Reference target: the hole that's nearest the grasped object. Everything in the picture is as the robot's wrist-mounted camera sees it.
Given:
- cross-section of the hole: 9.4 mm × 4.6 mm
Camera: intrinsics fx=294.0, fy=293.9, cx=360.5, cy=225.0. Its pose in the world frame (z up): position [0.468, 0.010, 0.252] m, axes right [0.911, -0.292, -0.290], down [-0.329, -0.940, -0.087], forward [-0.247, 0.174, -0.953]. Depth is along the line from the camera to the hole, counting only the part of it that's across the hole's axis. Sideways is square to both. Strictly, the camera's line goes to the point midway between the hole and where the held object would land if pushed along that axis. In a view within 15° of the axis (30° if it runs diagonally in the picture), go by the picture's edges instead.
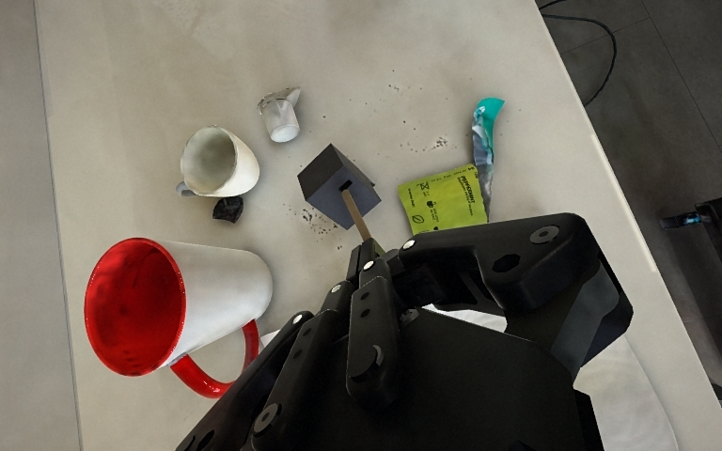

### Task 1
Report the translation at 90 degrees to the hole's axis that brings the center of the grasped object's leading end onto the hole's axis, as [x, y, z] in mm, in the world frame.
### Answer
[2.6, 1.6, 1.1]
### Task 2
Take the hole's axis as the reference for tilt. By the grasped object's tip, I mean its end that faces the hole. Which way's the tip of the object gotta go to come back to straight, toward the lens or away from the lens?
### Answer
Away
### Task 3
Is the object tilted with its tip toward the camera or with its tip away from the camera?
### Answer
It's tilted 10° with its tip toward the camera.
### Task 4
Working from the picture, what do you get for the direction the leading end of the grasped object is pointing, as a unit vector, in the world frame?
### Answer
[-0.23, 0.90, -0.38]
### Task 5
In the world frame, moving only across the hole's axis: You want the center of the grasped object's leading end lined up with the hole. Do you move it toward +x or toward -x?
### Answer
+x
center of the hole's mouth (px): [345, 186]
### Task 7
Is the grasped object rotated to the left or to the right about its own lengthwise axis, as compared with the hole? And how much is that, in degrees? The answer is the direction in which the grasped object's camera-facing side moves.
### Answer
Can't tell exactly from this view: probably between 17 degrees left and 15 degrees right. I'd look again from closer, or from another side.
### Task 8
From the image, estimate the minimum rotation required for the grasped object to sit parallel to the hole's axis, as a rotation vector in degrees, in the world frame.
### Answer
[-10, -1, 3]
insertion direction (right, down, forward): [-0.32, -0.63, 0.71]
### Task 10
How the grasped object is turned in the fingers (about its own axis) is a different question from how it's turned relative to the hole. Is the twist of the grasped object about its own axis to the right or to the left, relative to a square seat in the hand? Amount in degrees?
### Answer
Unclear from this view: probably between 29 degrees left and 2 degrees right. I'd look again from closer, or from another side.
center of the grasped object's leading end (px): [343, 191]
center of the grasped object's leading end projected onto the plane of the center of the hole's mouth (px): [343, 190]
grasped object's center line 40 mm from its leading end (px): [366, 236]
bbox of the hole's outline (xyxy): [339, 179, 351, 191]
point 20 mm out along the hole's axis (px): [354, 203]
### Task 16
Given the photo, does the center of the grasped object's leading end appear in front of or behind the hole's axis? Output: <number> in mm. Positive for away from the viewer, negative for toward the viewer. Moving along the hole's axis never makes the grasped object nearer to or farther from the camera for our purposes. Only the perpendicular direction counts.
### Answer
2.0
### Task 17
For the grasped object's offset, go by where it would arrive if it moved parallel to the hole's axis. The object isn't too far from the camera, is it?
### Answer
Yes, it is.
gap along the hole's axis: 1.2 mm
